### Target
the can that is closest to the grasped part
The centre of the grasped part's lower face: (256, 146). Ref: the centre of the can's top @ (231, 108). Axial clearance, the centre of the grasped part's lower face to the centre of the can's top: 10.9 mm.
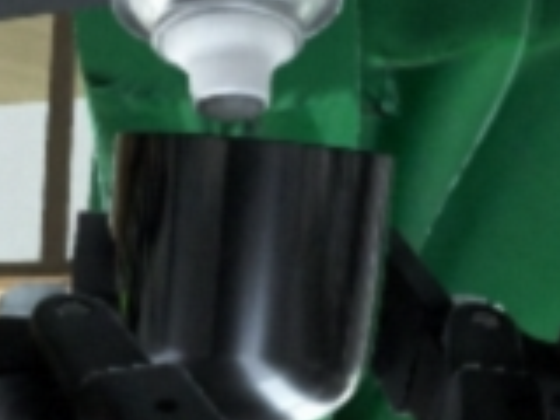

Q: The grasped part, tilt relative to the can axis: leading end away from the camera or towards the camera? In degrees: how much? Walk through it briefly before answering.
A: If it were straight, the grasped part would be seen about 70° from end-on
It's seen about 87° from end-on
Its rear end leans 87 - 70 = 17° away from the camera, so its leading end points towards the camera
Final answer: 17 degrees towards

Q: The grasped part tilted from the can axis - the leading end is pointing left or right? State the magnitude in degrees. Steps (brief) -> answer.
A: Leading end at (256, 146)
50 mm back along its center line: (228, 406)
If it were straight, that would be at (261, 415)
The difference has a component of 33.7 px left
At about 5.45 px/mm, that's 33.7 / 5.45 = 6.2 mm
Its rear end leans asin(6.2 / 50) = 7° that way, so its leading end points right
Final answer: 7 degrees right

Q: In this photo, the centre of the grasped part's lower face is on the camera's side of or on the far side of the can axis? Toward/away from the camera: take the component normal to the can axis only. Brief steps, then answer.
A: Leading end at (256, 146), can at (231, 108)
Gap along the axis ≈ 10.9 mm
Pushed straight on, it lands at (254, 93)
Its miss has a component of 13.6 px towards the camera
Scale that way ≈ 2.01 px/mm
Offset = 13.6 / 2.01 = 6.8 mm
Final answer: Camera's side
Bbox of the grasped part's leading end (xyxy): [115, 130, 396, 160]
